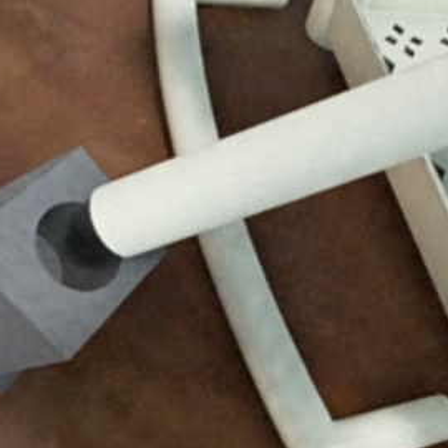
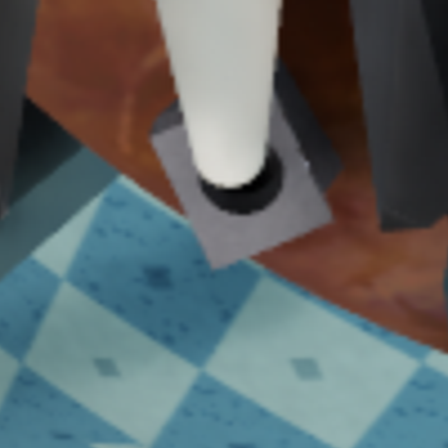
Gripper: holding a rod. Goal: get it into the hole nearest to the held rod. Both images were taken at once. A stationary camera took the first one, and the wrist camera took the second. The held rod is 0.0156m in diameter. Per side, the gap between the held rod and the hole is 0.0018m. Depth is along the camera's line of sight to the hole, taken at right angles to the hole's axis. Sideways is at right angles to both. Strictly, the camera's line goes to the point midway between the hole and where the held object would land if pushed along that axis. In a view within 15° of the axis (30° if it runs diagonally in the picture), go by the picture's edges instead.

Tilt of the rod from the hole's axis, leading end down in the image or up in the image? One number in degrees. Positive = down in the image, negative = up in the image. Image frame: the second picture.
19
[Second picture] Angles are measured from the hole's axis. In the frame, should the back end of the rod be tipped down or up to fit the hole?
down
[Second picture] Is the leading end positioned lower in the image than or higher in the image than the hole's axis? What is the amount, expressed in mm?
Higher, 6.4 mm
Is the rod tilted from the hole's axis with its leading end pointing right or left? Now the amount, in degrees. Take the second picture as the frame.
Right, 1 degree
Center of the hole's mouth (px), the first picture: (81, 246)
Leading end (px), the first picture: (116, 222)
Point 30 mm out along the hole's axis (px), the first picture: (172, 211)
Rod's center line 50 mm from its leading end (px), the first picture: (329, 143)
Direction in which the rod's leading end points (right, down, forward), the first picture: [-0.93, 0.27, 0.26]
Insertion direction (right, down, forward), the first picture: [-0.81, 0.16, 0.56]
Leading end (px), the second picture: (229, 153)
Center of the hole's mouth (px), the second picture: (241, 175)
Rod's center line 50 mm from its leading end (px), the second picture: (226, 111)
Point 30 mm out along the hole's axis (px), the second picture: (243, 201)
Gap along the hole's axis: 5.4 mm
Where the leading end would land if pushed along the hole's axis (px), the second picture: (229, 149)
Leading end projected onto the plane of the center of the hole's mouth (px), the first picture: (101, 227)
